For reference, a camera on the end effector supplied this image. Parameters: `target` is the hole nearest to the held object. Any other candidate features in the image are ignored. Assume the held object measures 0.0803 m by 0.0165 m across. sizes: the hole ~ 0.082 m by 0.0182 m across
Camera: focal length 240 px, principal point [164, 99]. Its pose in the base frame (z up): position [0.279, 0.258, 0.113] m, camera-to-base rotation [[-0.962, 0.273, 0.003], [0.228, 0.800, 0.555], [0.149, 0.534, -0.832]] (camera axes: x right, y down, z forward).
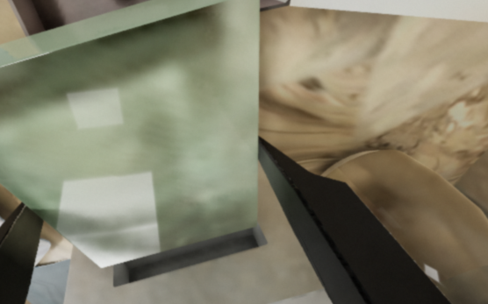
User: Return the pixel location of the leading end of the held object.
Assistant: [175, 231]

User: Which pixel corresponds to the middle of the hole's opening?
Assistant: [186, 247]

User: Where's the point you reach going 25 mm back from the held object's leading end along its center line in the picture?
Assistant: [164, 207]

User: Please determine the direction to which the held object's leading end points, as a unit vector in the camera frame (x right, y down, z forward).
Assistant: [0.23, 0.76, 0.61]

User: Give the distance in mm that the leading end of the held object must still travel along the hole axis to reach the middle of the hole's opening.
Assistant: 13.6 mm

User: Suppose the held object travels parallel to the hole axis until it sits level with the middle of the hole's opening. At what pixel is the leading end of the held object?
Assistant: [180, 243]

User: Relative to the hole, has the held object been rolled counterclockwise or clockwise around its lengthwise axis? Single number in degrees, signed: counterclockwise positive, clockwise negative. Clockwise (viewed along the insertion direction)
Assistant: -1

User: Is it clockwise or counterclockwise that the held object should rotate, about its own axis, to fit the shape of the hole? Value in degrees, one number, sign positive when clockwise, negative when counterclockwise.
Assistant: -1

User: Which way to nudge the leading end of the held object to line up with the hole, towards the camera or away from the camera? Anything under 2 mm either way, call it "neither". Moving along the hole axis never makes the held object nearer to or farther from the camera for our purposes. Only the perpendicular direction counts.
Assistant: Towards

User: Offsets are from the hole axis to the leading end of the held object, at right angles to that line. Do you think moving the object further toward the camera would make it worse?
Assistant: No

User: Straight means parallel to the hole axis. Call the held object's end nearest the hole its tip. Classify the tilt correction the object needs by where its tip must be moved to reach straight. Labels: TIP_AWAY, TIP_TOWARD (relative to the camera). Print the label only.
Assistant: TIP_TOWARD

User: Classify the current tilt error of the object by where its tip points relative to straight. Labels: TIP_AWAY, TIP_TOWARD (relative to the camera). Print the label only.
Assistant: TIP_AWAY

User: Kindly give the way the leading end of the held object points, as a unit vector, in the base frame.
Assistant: [-0.01, 1.00, -0.07]

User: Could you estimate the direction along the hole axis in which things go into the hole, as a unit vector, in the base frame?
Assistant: [0.00, 1.00, 0.00]

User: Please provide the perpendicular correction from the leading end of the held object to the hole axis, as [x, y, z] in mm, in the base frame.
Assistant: [-2.8, 0.0, 2.8]

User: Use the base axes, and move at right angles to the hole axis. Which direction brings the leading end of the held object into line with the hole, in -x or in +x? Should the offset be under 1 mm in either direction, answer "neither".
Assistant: -x
